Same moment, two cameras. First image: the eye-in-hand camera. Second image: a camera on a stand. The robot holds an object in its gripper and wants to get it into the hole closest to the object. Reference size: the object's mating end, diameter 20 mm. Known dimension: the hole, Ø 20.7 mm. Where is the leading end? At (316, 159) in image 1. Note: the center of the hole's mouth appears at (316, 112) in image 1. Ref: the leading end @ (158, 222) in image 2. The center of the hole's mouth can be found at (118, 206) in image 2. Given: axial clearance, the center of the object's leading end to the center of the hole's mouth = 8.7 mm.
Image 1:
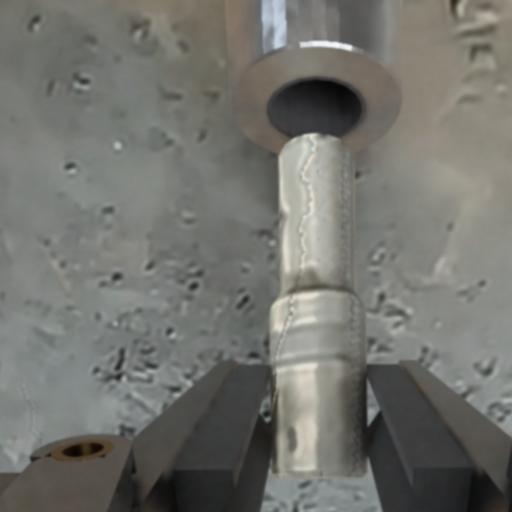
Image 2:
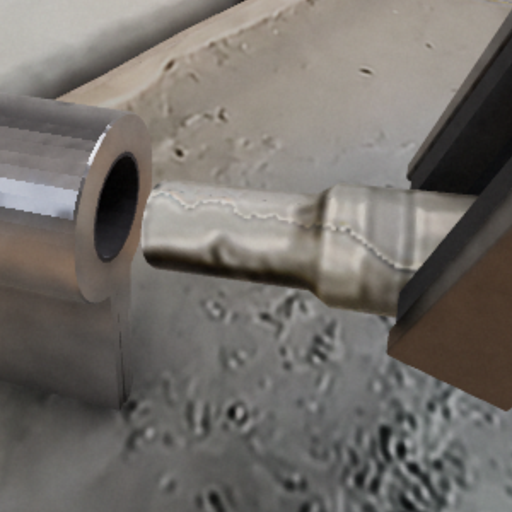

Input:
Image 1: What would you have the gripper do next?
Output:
Tilt the object's rear end 6 degrees away from the camera, pivoting on its leading end. Shift the object 0.23 cm toward the camera. Then slide it straight in.
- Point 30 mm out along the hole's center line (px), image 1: (320, 250)
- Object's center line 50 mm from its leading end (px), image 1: (319, 372)
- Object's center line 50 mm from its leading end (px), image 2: (411, 253)
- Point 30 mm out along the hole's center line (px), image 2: (260, 232)
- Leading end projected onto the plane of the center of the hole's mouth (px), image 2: (119, 215)
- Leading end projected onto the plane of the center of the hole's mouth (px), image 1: (315, 118)

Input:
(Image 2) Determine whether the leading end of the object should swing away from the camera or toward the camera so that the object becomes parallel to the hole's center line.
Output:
Toward

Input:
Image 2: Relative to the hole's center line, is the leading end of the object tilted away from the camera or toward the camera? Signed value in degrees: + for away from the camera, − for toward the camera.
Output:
5
